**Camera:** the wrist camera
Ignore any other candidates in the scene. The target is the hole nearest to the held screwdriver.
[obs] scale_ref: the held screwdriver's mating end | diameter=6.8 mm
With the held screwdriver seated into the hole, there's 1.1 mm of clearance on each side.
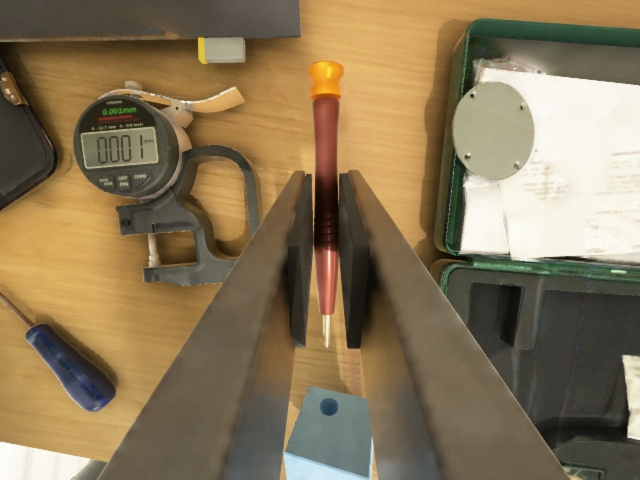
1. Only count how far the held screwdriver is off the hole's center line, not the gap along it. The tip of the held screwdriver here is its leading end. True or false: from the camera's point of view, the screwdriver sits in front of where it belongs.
False
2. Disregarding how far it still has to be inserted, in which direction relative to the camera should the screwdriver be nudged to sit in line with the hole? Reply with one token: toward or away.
toward
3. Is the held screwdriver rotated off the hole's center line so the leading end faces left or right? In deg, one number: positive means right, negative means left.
-1.3
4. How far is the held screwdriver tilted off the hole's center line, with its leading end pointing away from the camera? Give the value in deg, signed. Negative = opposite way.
-1.0
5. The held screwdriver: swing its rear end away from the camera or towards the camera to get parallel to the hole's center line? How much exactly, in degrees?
Towards, 1.0°
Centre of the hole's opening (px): [329, 406]
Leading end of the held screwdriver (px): [327, 348]
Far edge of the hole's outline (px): [328, 397]
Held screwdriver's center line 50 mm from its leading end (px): [326, 243]
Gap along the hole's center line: 31.5 mm
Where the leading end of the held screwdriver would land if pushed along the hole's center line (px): [328, 400]
